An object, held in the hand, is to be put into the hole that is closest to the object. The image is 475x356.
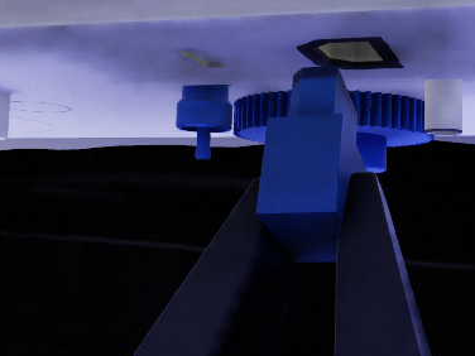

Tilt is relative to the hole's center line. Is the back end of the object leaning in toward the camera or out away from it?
toward
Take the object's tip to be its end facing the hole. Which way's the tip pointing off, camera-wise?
Away from the camera.
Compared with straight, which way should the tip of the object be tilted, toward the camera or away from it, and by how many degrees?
Toward the camera, 22°
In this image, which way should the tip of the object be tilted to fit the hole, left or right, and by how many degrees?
Left, 3 degrees
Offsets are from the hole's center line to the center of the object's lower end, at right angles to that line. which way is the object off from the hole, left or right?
left
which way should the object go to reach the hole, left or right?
right
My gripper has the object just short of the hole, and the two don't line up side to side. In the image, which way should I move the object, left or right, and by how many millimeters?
Right, 4.0 mm
